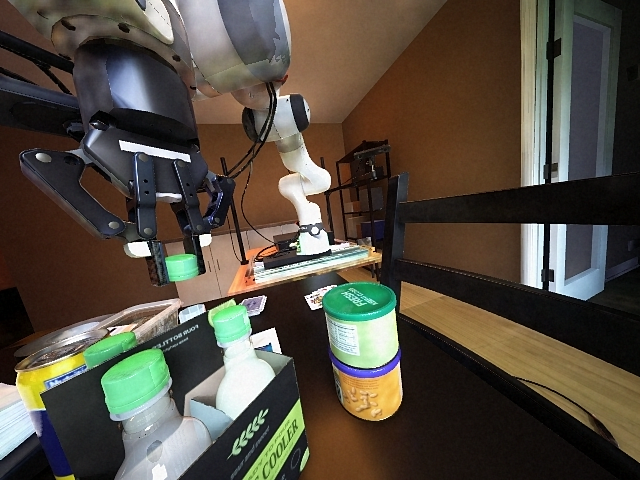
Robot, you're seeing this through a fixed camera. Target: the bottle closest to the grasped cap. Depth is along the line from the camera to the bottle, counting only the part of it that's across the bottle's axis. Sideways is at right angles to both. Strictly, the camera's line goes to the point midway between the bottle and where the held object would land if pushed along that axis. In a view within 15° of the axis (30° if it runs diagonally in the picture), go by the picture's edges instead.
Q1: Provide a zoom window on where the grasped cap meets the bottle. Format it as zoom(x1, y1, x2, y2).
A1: zoom(140, 260, 240, 360)
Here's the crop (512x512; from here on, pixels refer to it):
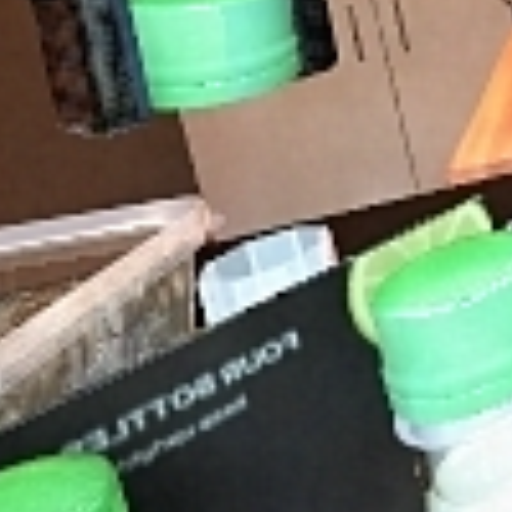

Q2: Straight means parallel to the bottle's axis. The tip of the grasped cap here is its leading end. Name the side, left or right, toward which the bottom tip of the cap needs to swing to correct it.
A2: right

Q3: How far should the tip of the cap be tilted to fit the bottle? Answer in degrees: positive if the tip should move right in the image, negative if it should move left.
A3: +6°

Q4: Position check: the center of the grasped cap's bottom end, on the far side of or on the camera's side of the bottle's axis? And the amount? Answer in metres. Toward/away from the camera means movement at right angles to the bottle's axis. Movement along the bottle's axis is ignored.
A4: Hard to tell from this view: probably between 0.0020 m to the camera's side and 0.0110 m to the far side. I'd look again from closer, or from another side.

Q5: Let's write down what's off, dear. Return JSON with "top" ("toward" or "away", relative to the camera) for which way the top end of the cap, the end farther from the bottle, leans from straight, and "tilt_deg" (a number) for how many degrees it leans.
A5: {"top": "toward", "tilt_deg": 8}

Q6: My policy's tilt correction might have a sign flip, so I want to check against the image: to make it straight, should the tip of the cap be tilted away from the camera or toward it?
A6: The tip should be tilted toward the camera.
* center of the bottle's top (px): [265, 254]
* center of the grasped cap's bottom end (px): [214, 81]
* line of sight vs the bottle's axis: 72 degrees
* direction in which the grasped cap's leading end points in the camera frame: [-0.02, 0.98, 0.18]
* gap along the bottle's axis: 0.0326 m
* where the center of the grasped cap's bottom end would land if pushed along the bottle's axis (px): [258, 252]
